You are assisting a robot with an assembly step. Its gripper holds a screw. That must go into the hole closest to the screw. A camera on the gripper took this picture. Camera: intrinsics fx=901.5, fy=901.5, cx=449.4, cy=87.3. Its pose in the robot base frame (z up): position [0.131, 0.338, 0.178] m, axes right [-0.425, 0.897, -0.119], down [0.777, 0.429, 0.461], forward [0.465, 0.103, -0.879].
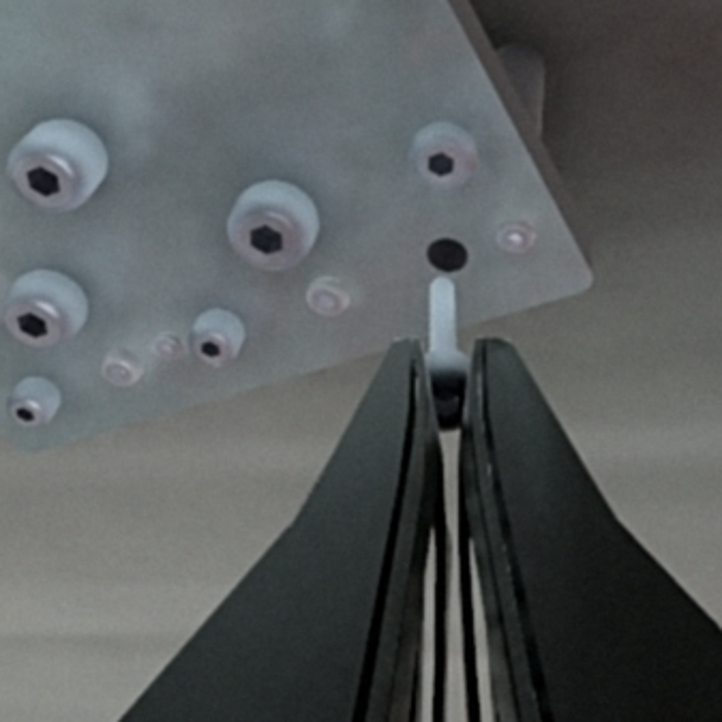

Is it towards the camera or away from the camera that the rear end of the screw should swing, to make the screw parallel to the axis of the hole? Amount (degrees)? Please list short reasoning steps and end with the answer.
Leading end at (441, 285)
20 mm back along its center line: (443, 366)
If it were straight, that would be at (420, 397)
The difference has a component of 31.0 px towards the camera
At about 6.26 px/mm, that's 31.0 / 6.26 = 5.0 mm
Its rear end leans asin(5.0 / 20) = 14° that way, so its leading end points away from the camera
Answer: Away, 14 deg
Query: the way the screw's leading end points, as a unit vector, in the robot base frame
[0.27, -0.02, -0.96]
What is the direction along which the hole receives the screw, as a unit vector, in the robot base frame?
[0.00, 0.00, -1.00]
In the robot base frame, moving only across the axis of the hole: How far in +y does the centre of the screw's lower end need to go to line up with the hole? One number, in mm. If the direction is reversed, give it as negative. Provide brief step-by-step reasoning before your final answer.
Move right ≈ -0.1 mm, along [-0.28, 0.96, 0.00]
Move away from the camera ≈ 2.8 mm, along [0.96, 0.28, 0.00]
y: -0.1 × 0.96 + 2.8 × 0.28 = 0.7 mm
Answer: 0.7
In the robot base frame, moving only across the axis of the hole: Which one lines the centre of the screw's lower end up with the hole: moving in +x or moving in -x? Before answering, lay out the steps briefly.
Move right ≈ -0.1 mm, along [-0.28, 0.96, 0.00]
Move away from the camera ≈ 2.8 mm, along [0.96, 0.28, 0.00]
x: -0.1 × -0.28 + 2.8 × 0.96 = 2.7 mm
Answer: +x
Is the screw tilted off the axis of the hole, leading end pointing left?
Yes
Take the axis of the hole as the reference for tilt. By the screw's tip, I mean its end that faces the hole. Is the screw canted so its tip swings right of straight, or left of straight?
Left
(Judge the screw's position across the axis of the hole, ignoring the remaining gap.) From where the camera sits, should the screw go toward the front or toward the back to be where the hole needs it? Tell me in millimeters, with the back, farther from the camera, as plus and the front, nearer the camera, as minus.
+2.8 mm
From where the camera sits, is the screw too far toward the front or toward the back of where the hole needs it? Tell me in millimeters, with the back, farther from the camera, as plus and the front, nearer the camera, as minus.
-2.8 mm
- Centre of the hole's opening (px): (447, 255)
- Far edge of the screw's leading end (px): (440, 296)
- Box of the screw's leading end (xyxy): [429, 274, 454, 296]
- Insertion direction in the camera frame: [0.12, -0.46, 0.88]
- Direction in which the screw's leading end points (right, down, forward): [-0.02, -0.25, 0.97]
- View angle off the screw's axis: 27 deg
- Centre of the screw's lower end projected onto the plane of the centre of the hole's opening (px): (450, 240)
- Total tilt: 15 deg
